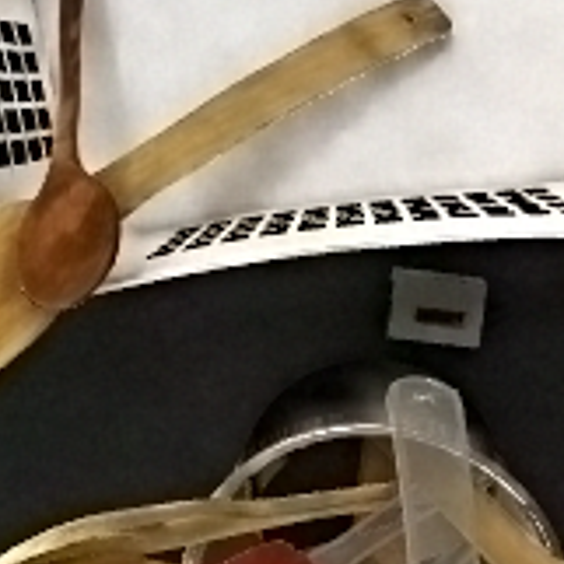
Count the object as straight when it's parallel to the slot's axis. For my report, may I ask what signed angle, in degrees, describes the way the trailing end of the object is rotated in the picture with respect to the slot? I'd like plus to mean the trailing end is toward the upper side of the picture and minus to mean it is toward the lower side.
-12°

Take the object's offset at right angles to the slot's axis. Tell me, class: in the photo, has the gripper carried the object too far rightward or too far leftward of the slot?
It has carried it too far leftward.

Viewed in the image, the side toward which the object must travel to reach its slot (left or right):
Right
